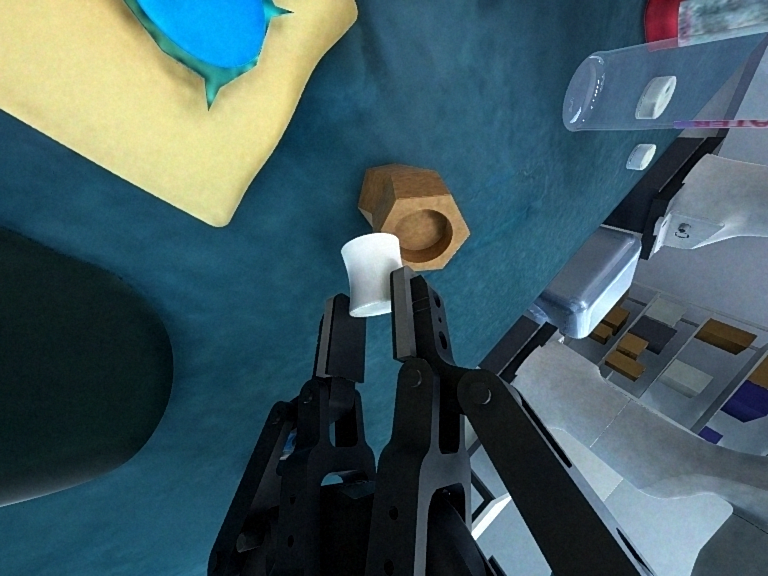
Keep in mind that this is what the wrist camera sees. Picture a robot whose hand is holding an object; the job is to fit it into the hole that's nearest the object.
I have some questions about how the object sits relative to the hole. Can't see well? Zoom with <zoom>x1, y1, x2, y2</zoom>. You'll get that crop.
<zoom>200, 100, 520, 420</zoom>
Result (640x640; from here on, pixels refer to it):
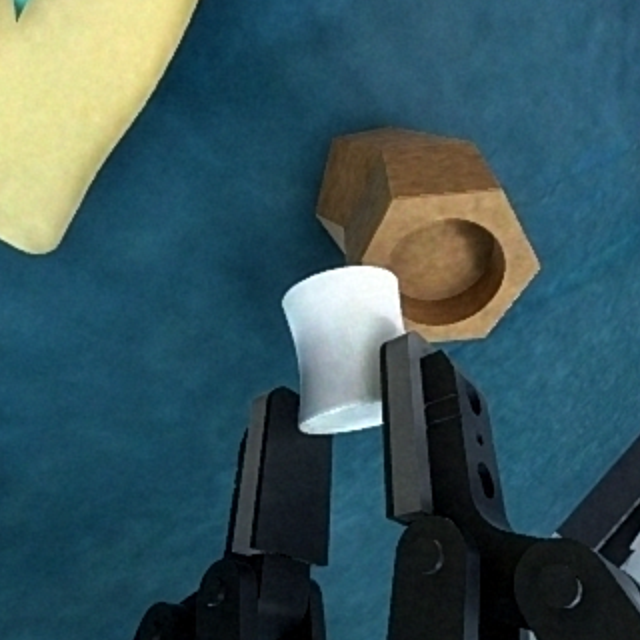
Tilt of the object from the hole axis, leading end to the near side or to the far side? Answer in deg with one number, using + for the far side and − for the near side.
-34
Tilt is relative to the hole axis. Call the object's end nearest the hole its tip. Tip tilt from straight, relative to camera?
34° toward the camera.
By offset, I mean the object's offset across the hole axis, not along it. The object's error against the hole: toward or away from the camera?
Toward
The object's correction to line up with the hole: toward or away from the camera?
Away
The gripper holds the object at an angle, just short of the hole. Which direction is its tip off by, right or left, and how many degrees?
Left, 4 degrees
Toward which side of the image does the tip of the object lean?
Left
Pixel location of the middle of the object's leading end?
(340, 295)
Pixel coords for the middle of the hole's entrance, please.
(443, 276)
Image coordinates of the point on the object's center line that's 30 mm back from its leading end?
(366, 414)
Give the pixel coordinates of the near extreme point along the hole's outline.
(439, 219)
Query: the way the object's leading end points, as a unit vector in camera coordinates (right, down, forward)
[-0.21, -0.95, 0.25]
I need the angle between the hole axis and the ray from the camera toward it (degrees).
33°
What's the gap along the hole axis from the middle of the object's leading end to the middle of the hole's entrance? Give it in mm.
8.8 mm
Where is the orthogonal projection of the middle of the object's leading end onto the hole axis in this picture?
(449, 295)
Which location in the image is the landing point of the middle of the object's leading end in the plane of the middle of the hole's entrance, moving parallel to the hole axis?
(340, 276)
